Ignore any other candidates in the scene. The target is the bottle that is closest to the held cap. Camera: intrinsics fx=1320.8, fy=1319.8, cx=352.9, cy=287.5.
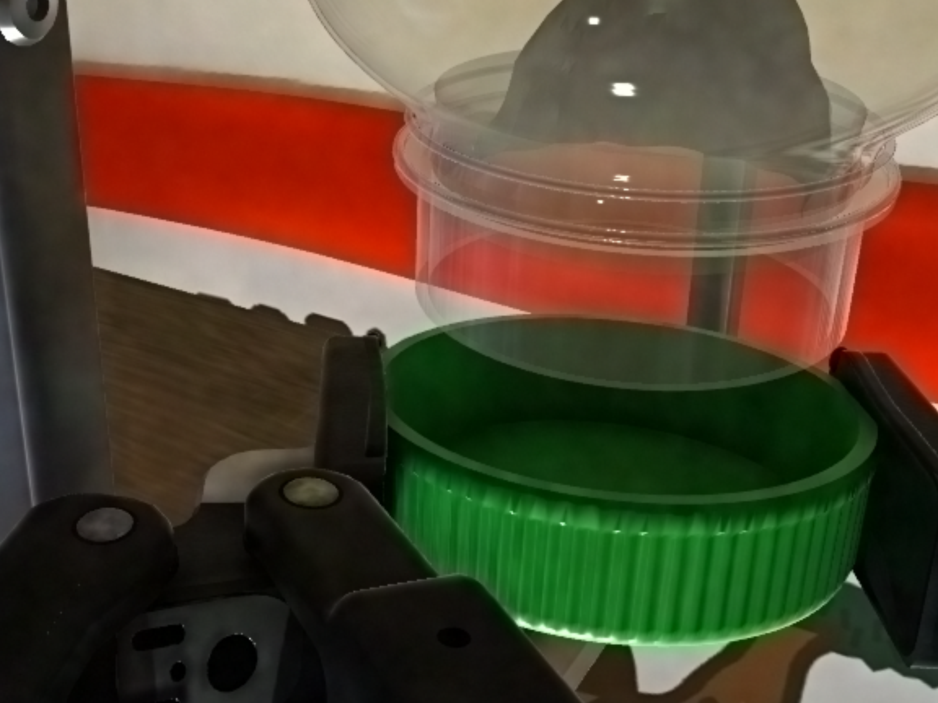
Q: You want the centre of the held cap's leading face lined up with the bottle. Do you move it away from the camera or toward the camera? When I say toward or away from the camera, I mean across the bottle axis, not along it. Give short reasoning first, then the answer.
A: Leading end at (613,391), bottle at (624,294)
Gap along the axis ≈ 10.0 mm
Pushed straight on, it lands at (619,315)
Its miss has a component of 21.6 px toward the camera
Scale that way ≈ 3.48 px/mm
Offset = 21.6 / 3.48 = 6.2 mm
Final answer: Away
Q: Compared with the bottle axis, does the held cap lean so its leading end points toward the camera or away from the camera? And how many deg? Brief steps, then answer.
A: Leading end at (613,391)
10 mm back along its center line: (606,469)
If it were straight, that would be at (606,464)
The difference has a component of 5.1 px toward the camera
At about 4.29 px/mm, that's 5.1 / 4.29 = 1.2 mm
Its rear end leans asin(1.2 / 10) = 7° that way, so its leading end points away from the camera
Final answer: 7° away
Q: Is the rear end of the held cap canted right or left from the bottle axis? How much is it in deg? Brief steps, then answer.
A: Leading end at (613,391)
10 mm back along its center line: (606,469)
If it were straight, that would be at (606,464)
The difference has a component of 0.3 px left
At about 8.45 px/mm, that's 0.3 / 8.45 = 0.0 mm
Its rear end leans asin(0.0 / 10) = 0° that way
Final answer: 0°
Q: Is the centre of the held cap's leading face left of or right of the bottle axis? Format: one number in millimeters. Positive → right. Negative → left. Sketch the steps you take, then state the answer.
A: Leading end at (613,391), bottle at (624,294)
Gap along the axis ≈ 10.0 mm
Pushed straight on, it lands at (619,315)
Its miss has a component of 3.1 px left
Scale that way ≈ 8.71 px/mm
Offset = 3.1 / 8.71 = 0.4 mm
Final answer: -0.4
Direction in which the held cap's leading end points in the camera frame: [0.03, -0.95, -0.30]
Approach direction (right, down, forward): [0.00, -0.91, -0.40]
